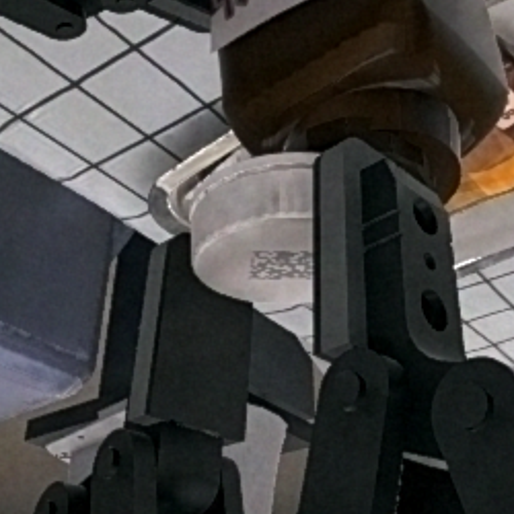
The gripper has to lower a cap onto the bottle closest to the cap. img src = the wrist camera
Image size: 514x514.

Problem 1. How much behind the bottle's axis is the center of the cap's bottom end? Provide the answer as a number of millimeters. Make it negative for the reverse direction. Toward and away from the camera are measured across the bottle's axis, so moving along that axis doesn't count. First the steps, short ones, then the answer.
Leading end at (290, 206), bottle at (357, 198)
Gap along the axis ≈ 10.1 mm
Pushed straight on, it lands at (290, 166)
Its miss has a component of 36.0 px toward the viewer
Scale that way ≈ 2.9 px/mm
Offset = 36.0 / 2.9 = 12.4 mm
=> -12.4
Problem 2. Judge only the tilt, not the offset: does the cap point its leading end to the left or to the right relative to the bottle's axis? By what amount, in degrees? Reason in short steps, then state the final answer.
Leading end at (290, 206)
10 mm back along its center line: (293, 253)
If it were straight, that would be at (291, 250)
The difference has a component of 1.5 px to the right
At about 5.34 px/mm, that's 1.5 / 5.34 = 0.3 mm
Its rear end leans asin(0.3 / 10) = 2° that way, so its leading end points to the left
=> Left, 2°
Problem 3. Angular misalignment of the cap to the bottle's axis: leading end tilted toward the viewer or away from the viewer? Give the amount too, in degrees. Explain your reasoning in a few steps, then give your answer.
Leading end at (290, 206)
10 mm back along its center line: (293, 253)
If it were straight, that would be at (291, 250)
The difference has a component of 3.0 px away from the viewer
At about 2.85 px/mm, that's 3.0 / 2.85 = 1.1 mm
Its rear end leans asin(1.1 / 10) = 6° that way, so its leading end points toward the viewer
=> Toward, 6°
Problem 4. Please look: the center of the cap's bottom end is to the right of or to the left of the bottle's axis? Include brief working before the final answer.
Leading end at (290, 206), bottle at (357, 198)
Gap along the axis ≈ 10.1 mm
Pushed straight on, it lands at (290, 166)
Its miss has a component of 65.6 px to the left
Scale that way ≈ 4.82 px/mm
Offset = 65.6 / 4.82 = 13.6 mm
=> Left
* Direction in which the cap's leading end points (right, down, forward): [-0.05, -0.87, 0.49]
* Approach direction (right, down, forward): [-0.02, -0.81, 0.58]
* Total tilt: 6°
